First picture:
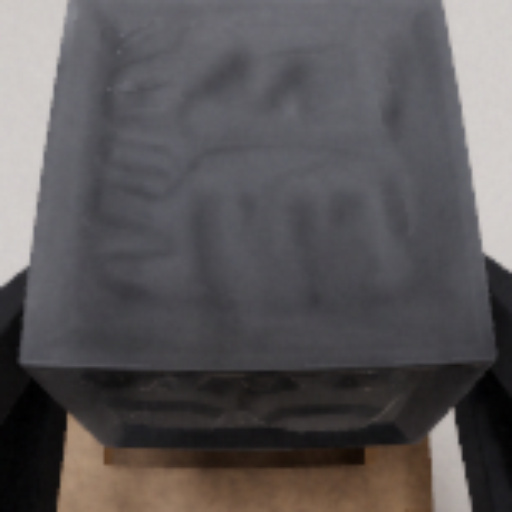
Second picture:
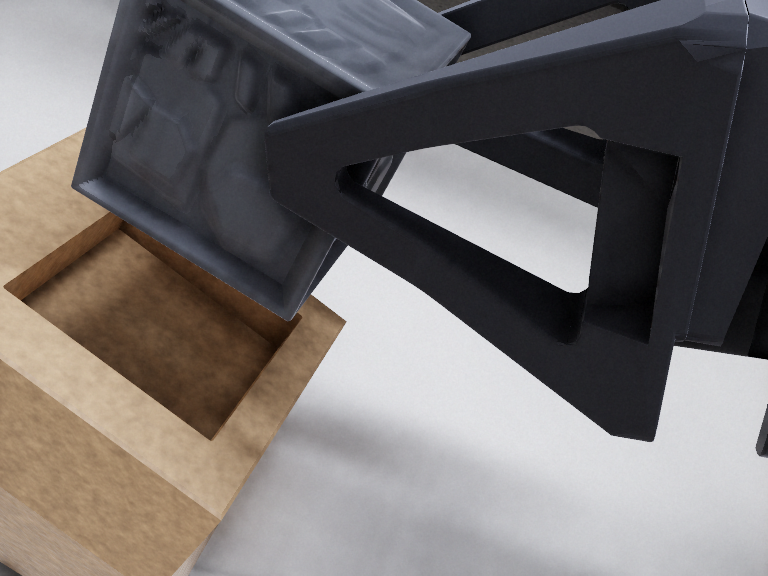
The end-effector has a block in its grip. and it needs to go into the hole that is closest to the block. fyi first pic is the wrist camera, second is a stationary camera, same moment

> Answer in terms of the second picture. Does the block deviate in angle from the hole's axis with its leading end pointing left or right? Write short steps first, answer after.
Leading end at (237,202)
50 mm back along its center line: (318,12)
If it were straight, that would be at (350,28)
The difference has a component of 35.8 px left
At about 5.15 px/mm, that's 35.8 / 5.15 = 7.0 mm
Its rear end leans asin(7.0 / 50) = 8° that way, so its leading end points right
Answer: Right
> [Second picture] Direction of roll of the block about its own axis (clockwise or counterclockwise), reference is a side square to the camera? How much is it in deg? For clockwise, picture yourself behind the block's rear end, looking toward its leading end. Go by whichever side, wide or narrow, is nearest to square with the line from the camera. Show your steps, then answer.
Across its leading end, its midline runs from (139,142) to (335,262)
Square to the camera, that would run from (126,154) to (342,247)
So it's rolled about 15° clockwise
Answer: Clockwise, 15°
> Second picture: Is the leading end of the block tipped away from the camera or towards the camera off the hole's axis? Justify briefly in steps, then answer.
If it were straight, the block would be seen about 57° from end-on
It's seen about 55° from end-on
Its rear end leans 57 - 55 = 2° towards the camera, so its leading end points away from the camera
Answer: Away
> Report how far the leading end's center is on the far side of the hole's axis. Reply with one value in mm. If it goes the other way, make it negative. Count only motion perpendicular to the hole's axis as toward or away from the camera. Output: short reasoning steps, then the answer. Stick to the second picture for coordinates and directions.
Leading end at (237,202), hole at (171,303)
Gap along the axis ≈ 34.9 mm
Pushed straight in, it lands at (175,297)
Its miss has a component of 7.0 px away from the camera
Scale that way ≈ 2.63 px/mm
Offset = 7.0 / 2.63 = 2.7 mm
Answer: 2.7
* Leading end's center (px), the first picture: (259,302)
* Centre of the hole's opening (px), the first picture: (239,336)
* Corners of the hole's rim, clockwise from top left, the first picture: (112,209), (363,210), (377,464), (103,465)
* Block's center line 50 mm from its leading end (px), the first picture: (255,170)
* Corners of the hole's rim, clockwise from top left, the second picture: (1,286), (138,191), (303,316), (212,442)
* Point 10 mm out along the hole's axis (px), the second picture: (188,277)
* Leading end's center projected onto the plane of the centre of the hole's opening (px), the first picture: (251,335)
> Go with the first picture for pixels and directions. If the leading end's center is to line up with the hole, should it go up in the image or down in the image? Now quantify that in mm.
Down, 0.4 mm
